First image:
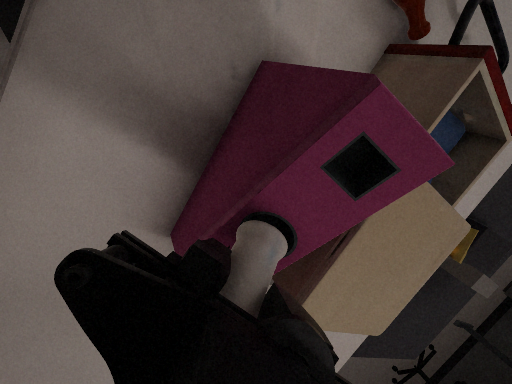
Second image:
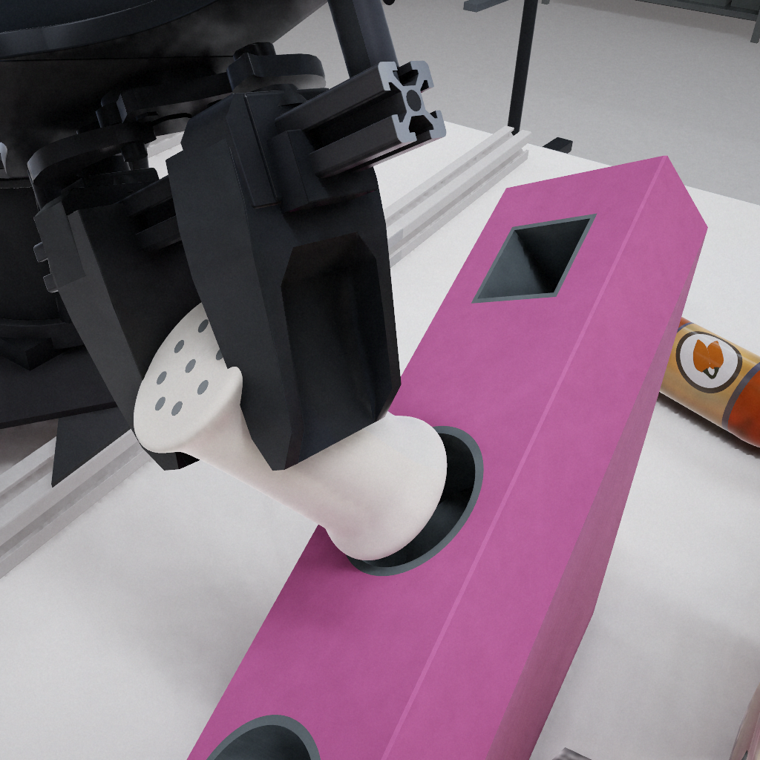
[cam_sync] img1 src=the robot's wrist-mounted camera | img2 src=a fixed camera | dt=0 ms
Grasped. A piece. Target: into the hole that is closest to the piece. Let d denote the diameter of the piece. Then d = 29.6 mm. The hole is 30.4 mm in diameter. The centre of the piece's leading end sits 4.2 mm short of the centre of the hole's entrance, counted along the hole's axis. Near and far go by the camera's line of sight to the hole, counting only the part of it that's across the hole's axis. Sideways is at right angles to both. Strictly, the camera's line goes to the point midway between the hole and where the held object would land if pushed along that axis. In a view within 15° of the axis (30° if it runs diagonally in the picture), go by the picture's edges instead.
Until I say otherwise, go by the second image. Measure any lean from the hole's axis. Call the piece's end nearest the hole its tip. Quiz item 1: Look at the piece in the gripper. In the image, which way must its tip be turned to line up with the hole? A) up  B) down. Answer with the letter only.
B

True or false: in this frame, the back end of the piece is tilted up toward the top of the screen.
False

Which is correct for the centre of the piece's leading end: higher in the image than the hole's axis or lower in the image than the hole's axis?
Lower

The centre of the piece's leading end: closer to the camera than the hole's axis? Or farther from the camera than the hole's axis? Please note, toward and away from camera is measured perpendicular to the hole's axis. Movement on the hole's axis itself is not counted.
Farther

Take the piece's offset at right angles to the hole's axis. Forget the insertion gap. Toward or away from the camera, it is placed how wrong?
Too far away from the camera

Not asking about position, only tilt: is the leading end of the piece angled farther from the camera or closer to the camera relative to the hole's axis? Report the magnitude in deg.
4° farther

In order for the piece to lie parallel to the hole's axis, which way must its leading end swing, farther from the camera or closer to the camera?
Closer
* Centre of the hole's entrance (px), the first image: (267, 236)
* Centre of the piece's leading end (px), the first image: (262, 239)
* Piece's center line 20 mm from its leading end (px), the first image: (248, 268)
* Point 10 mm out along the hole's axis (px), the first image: (263, 248)
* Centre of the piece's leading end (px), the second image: (387, 488)
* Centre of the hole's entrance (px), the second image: (409, 497)
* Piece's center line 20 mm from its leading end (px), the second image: (316, 444)
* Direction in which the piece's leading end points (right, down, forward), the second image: [0.65, 0.48, 0.59]
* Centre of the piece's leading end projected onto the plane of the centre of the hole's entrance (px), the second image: (400, 500)
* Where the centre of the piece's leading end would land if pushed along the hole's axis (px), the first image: (263, 235)
